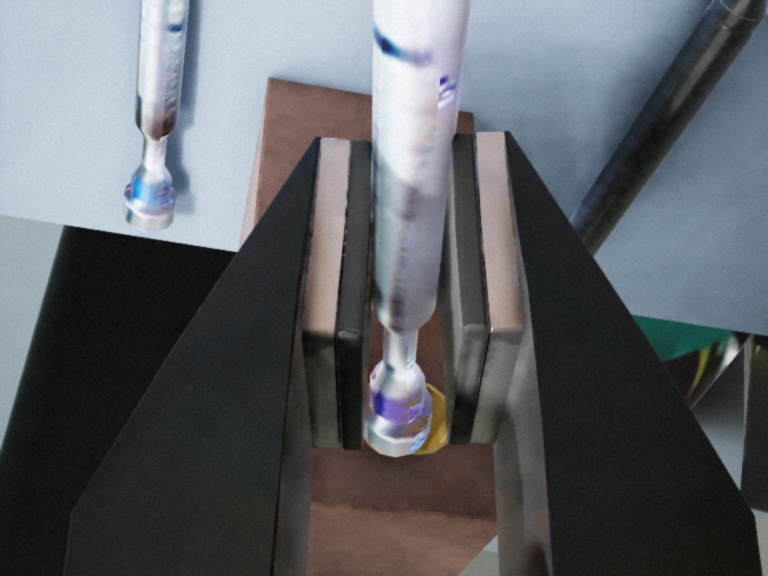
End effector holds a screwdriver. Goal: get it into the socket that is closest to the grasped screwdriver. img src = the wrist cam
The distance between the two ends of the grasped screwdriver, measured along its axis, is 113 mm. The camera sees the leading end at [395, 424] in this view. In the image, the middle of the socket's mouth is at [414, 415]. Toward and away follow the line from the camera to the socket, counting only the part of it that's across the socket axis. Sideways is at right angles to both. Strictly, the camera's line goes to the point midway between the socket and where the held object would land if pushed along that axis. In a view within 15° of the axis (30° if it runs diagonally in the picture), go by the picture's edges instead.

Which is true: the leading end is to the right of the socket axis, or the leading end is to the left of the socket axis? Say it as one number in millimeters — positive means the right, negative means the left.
-1.9
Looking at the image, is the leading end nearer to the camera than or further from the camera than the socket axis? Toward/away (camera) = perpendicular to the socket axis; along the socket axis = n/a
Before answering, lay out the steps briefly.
Leading end at [395, 424], socket at [414, 415]
Gap along the axis ≈ 14.1 mm
Pushed straight in, it lands at [374, 462]
Its miss has a component of 60.6 px nearer to the camera
Scale that way ≈ 5.29 px/mm
Offset = 60.6 / 5.29 = 11.5 mm
=> Nearer
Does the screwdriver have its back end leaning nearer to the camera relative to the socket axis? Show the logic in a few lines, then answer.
Leading end at [395, 424]
50 mm back along its center line: [405, 220]
If it were straight, that would be at [509, 216]
The difference has a component of 44.6 px nearer to the camera
At about 6.95 px/mm, that's 44.6 / 6.95 = 6.4 mm
Its back end leans asin(6.4 / 50) = 7° that way, so its leading end points further from the camera
=> Yes
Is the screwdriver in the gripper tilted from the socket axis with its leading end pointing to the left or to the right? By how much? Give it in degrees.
Right, 11°
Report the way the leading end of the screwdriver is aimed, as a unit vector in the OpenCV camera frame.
[-0.01, 0.55, 0.83]
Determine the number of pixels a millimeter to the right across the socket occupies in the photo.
5.9
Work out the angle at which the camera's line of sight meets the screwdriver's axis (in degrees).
25°
